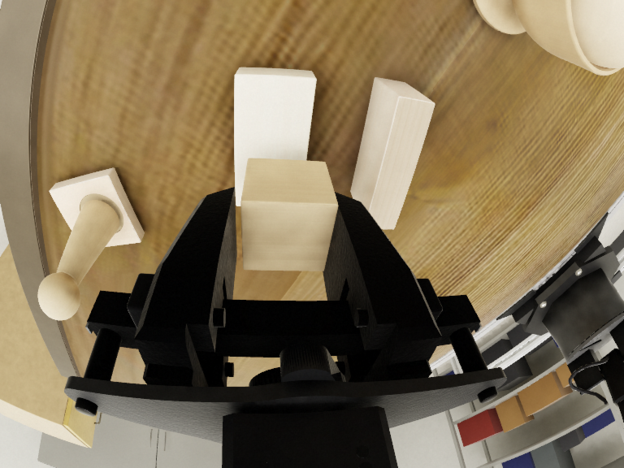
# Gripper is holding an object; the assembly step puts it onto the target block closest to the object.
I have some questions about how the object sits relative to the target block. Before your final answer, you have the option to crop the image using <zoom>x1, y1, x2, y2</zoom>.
<zoom>170, 30, 450, 310</zoom>
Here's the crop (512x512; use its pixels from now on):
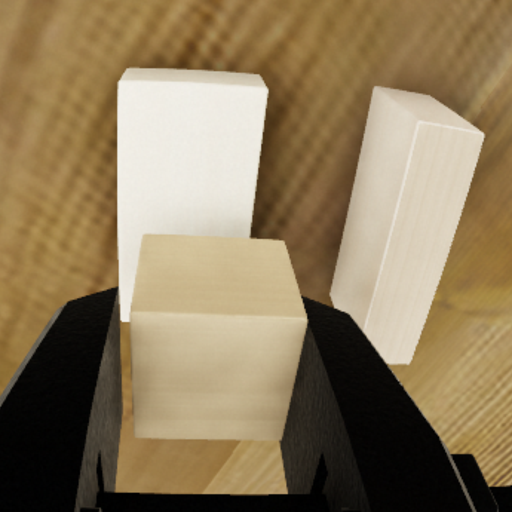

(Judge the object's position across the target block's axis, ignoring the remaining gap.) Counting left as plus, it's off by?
-4.7 mm

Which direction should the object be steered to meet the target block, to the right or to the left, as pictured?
It should be steered to the left.

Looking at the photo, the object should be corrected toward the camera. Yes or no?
Yes

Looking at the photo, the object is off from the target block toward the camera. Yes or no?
No

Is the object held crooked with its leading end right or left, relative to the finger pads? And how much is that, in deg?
0°

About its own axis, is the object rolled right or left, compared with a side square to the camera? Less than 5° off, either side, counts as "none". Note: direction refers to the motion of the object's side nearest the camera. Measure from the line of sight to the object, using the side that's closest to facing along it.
Right

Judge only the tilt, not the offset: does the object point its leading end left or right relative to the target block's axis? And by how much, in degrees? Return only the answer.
0°
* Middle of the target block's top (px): (184, 215)
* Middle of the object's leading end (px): (209, 295)
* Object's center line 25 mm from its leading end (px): (213, 373)
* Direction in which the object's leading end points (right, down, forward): [-0.10, -0.65, 0.75]
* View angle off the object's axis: 33°
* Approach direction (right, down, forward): [-0.11, -0.66, 0.74]
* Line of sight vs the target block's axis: 26°
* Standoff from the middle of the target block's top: 15.6 mm
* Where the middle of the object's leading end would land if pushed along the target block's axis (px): (206, 257)
